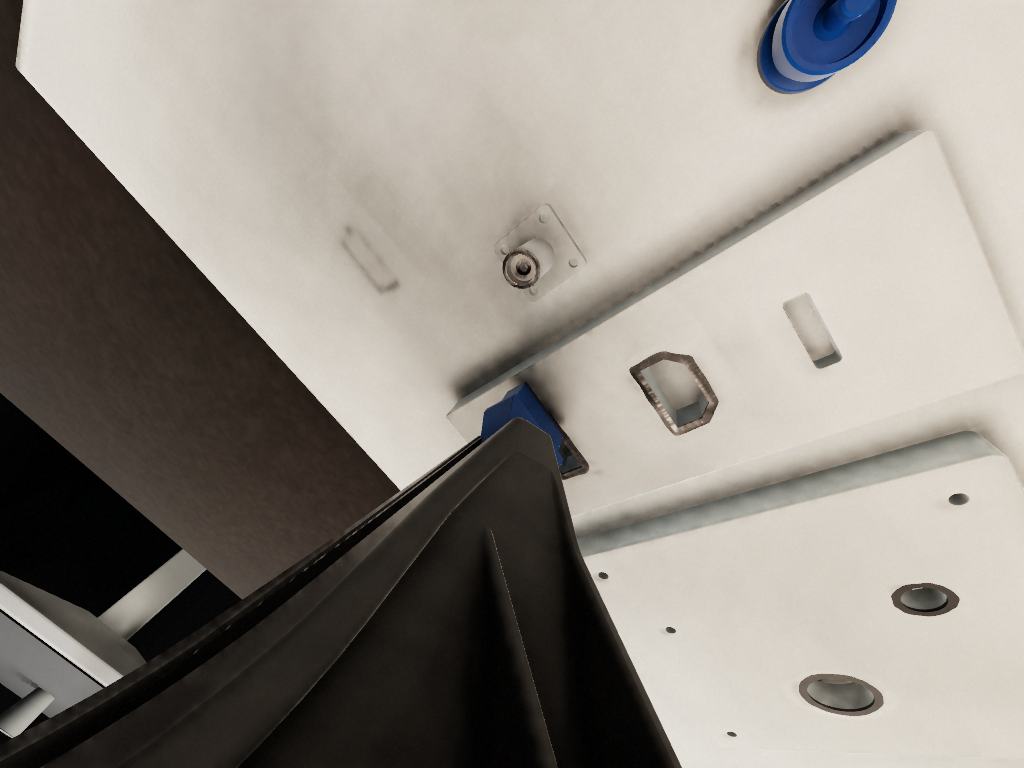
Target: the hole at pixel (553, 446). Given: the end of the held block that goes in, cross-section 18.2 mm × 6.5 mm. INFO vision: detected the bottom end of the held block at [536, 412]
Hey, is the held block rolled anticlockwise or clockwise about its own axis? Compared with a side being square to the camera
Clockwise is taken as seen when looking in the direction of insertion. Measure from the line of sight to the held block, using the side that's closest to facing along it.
clockwise

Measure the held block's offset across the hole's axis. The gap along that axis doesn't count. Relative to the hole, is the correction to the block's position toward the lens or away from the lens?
Away from the lens

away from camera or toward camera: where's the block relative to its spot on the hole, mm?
toward camera, 10 mm
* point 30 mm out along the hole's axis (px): [524, 525]
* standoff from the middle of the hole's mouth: 3 mm
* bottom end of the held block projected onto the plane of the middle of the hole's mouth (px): [538, 408]
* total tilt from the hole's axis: 1 degree
